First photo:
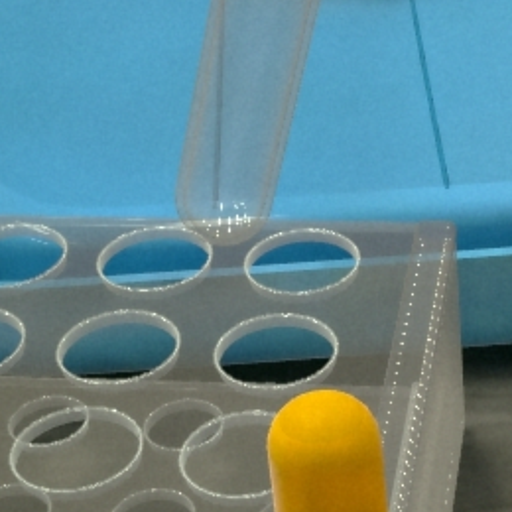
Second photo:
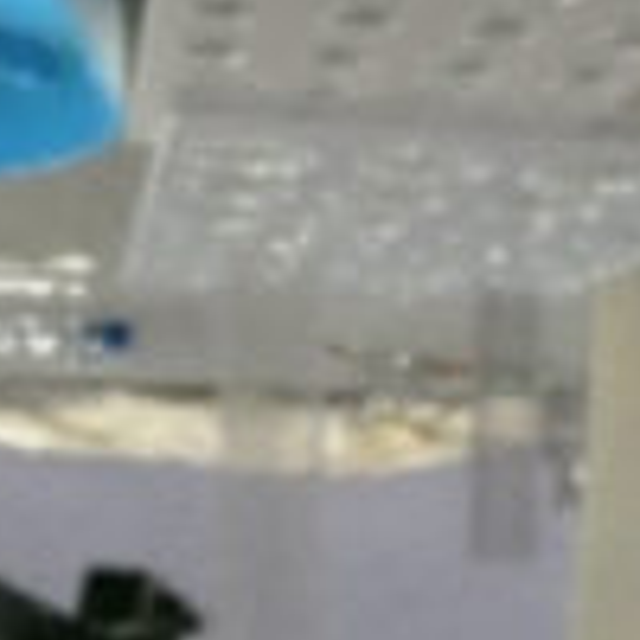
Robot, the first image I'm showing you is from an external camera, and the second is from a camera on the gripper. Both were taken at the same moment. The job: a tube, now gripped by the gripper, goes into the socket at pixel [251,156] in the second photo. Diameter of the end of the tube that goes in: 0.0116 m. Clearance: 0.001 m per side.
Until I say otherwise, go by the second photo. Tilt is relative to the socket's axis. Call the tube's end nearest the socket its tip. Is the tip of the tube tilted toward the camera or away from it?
away
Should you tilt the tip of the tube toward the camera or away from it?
toward
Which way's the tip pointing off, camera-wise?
Away from the camera.
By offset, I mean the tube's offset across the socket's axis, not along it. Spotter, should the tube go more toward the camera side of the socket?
Yes
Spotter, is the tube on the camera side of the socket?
No
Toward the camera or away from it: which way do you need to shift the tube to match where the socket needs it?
Toward
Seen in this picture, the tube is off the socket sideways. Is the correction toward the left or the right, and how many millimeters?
Toward the left, 3 mm
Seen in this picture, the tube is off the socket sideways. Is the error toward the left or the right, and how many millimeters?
Toward the right, 3 mm
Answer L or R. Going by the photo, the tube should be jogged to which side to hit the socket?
L
